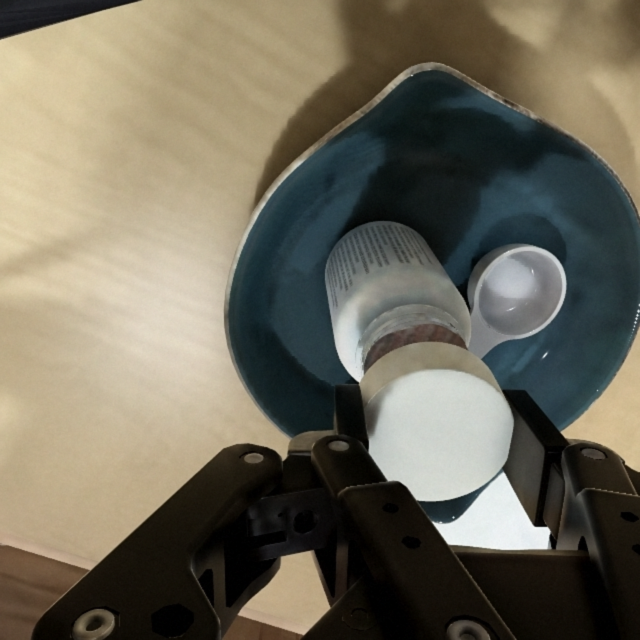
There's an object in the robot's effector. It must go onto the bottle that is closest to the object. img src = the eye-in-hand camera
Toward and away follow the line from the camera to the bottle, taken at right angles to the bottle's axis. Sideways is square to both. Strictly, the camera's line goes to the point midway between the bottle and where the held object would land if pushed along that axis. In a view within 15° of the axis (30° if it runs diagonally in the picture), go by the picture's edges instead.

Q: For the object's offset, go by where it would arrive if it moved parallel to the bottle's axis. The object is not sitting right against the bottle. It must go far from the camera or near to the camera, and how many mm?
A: Near to the camera, by 0.6 mm.
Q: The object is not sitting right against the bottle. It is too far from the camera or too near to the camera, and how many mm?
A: Too far from the camera, by 0.6 mm.
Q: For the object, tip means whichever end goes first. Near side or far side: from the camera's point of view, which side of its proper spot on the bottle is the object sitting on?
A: Far side
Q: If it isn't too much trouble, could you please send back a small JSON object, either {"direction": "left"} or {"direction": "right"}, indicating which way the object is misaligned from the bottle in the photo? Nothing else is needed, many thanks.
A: {"direction": "left"}
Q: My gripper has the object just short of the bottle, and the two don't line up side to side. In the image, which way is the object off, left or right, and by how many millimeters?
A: Left, 1.8 mm
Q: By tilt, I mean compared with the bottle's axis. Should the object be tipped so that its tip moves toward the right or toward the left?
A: Its tip should move toward the left.
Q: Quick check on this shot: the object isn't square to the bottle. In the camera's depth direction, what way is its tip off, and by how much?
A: Away from the camera, 6°
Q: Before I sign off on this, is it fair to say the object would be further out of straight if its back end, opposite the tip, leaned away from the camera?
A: No
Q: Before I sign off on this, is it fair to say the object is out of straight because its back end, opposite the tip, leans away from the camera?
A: No
